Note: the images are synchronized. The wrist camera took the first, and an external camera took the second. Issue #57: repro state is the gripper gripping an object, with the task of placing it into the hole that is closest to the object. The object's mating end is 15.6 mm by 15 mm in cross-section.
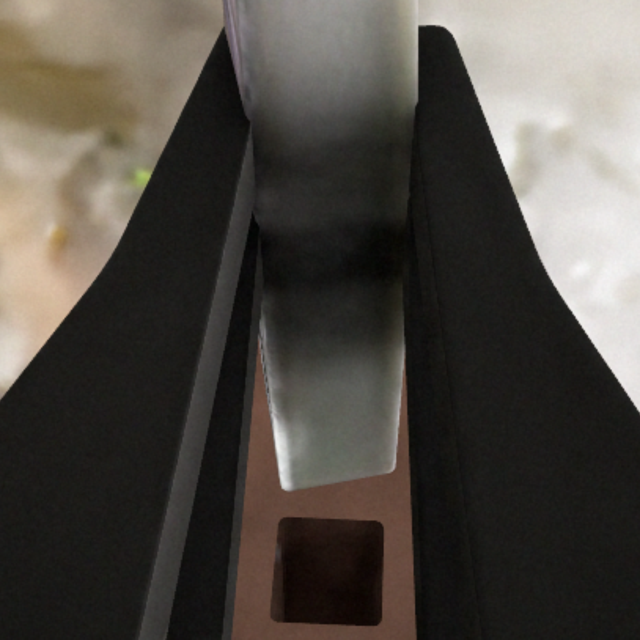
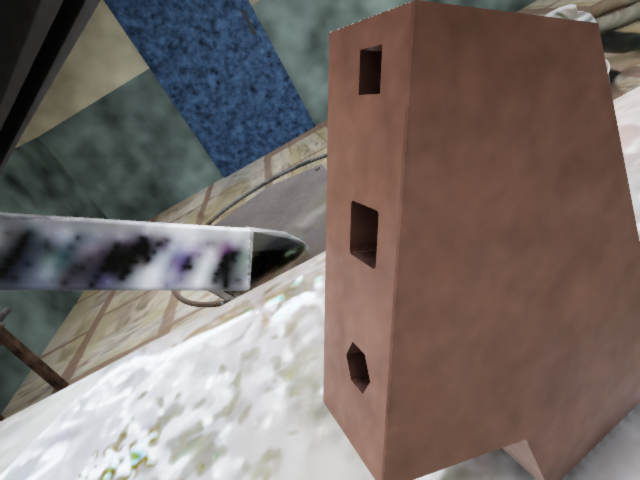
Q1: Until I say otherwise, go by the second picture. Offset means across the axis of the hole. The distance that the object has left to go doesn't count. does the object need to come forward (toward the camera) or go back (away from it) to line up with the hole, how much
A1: forward, 0.9 mm
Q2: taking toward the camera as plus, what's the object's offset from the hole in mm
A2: -0.9 mm
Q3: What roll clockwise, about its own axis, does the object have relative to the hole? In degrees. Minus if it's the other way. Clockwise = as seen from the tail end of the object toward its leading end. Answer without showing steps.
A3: -13
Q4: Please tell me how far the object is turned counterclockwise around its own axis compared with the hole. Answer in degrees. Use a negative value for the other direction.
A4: 13
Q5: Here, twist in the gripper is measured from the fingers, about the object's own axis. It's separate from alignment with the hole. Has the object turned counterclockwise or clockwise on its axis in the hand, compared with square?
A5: Counterclockwise
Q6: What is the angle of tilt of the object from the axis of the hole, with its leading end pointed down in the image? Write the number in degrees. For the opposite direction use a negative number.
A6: 8
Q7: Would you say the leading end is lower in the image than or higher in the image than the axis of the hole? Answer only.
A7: Lower
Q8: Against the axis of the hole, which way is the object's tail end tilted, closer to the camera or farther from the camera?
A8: Closer
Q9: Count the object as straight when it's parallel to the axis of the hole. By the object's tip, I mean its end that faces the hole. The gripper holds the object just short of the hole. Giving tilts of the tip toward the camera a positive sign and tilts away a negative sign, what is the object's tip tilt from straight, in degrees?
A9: -3°
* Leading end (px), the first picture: (329, 429)
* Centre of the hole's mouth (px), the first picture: (328, 570)
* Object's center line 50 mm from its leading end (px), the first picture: (322, 236)
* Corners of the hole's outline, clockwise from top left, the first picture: (277, 516), (384, 521), (381, 626), (269, 621)
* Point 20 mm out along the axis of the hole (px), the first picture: (328, 503)
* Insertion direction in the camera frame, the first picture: [-0.01, 0.65, 0.76]
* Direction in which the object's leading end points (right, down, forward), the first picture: [0.00, 0.53, 0.85]
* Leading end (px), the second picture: (245, 257)
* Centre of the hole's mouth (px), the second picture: (363, 233)
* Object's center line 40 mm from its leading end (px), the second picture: (66, 252)
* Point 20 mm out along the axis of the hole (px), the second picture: (297, 240)
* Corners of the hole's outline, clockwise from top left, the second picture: (351, 200), (378, 211), (375, 270), (349, 253)
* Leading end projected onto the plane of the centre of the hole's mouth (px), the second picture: (362, 244)
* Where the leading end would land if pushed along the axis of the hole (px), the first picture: (329, 551)
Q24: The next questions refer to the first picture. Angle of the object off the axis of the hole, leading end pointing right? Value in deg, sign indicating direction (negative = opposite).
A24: 1
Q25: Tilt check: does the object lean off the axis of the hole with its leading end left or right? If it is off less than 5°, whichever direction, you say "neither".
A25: neither
